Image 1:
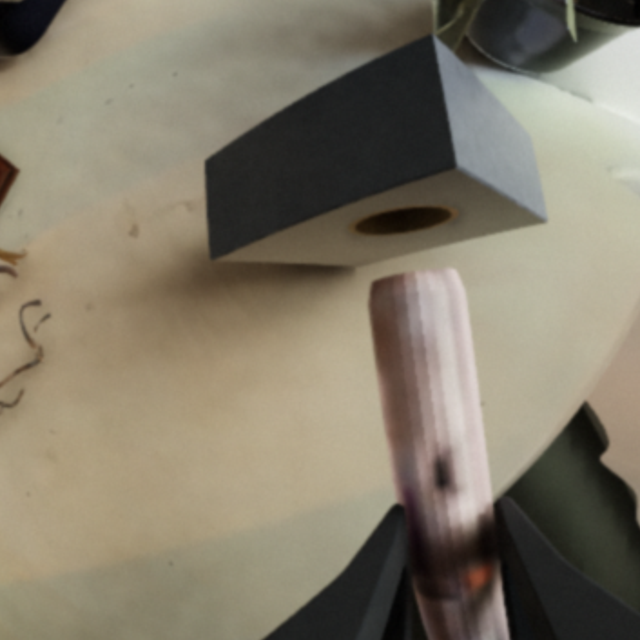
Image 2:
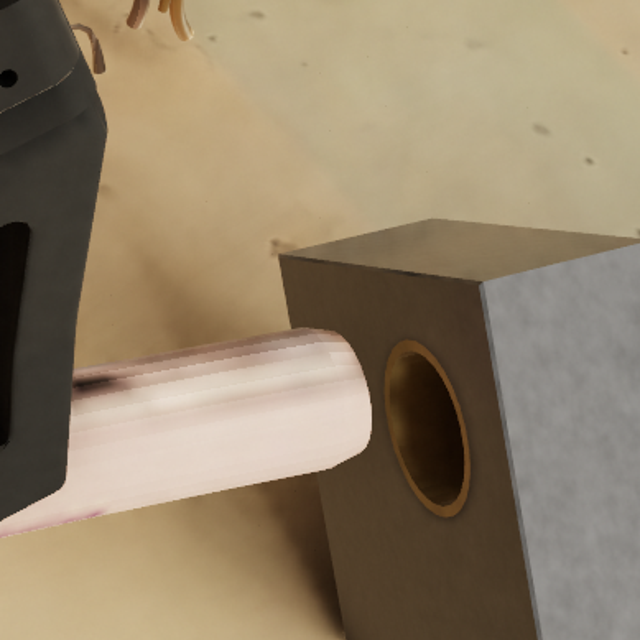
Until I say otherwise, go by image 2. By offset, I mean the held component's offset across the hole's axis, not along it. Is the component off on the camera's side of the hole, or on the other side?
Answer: the camera's side
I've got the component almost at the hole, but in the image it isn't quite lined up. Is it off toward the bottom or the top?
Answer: top
